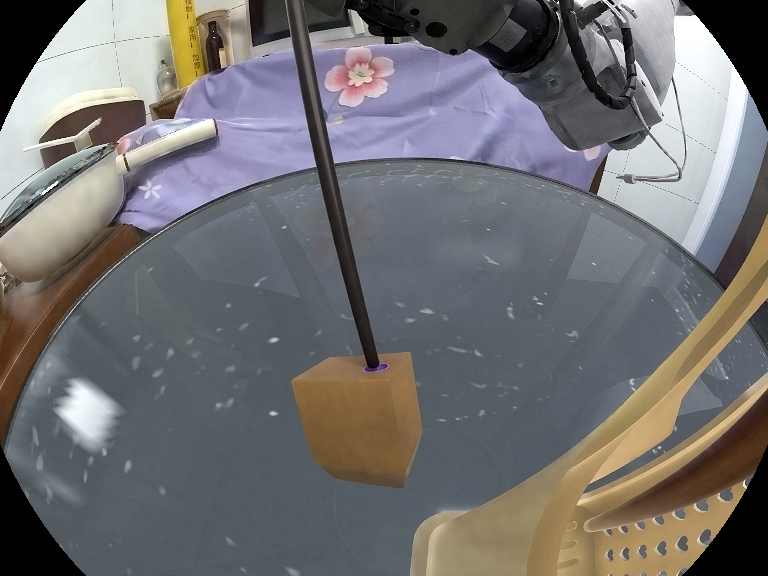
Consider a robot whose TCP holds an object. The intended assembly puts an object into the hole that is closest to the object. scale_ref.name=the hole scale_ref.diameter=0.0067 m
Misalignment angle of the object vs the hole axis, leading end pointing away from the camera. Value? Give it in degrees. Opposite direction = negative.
2

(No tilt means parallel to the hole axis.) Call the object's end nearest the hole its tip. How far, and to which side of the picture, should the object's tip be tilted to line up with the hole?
4° to the left

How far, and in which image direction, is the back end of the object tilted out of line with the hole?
4° to the left

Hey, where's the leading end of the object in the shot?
(374, 367)

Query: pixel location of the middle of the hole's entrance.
(376, 367)

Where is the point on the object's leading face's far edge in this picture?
(373, 365)

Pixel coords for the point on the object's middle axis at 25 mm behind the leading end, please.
(351, 280)

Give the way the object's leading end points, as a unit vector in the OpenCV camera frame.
[0.24, 0.97, 0.07]

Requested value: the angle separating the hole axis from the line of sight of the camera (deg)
73

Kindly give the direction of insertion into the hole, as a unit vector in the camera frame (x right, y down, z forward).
[0.17, 0.99, 0.03]

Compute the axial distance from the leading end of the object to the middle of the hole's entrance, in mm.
0.1

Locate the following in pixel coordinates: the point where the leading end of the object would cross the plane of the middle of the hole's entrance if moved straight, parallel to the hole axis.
(374, 367)

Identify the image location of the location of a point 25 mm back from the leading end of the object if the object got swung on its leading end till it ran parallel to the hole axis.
(358, 279)
